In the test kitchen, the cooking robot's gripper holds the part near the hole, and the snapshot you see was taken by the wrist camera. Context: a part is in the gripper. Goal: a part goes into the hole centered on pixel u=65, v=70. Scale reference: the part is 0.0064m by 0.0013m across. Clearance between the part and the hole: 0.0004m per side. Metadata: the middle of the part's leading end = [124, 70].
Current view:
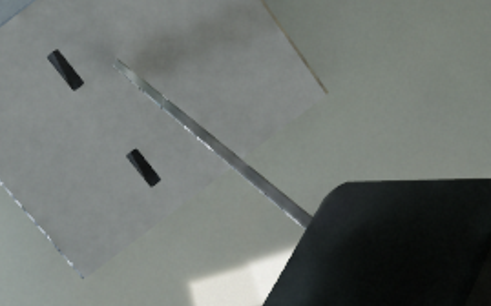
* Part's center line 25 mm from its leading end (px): [171, 109]
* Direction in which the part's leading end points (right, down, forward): [-0.27, -0.24, 0.93]
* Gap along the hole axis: 0.12 cm
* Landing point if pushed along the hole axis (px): [123, 68]
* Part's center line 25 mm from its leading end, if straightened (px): [159, 119]

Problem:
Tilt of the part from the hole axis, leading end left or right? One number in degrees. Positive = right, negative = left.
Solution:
-4

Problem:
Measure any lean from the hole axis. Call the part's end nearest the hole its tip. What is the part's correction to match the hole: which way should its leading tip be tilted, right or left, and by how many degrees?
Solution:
Right, 4 degrees

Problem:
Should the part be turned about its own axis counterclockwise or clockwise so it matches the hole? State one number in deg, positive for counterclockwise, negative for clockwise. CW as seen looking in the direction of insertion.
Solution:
-10

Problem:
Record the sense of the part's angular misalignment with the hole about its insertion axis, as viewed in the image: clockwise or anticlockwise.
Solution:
anticlockwise

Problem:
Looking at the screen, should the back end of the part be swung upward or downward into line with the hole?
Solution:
downward

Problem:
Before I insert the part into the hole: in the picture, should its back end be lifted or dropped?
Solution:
Dropped
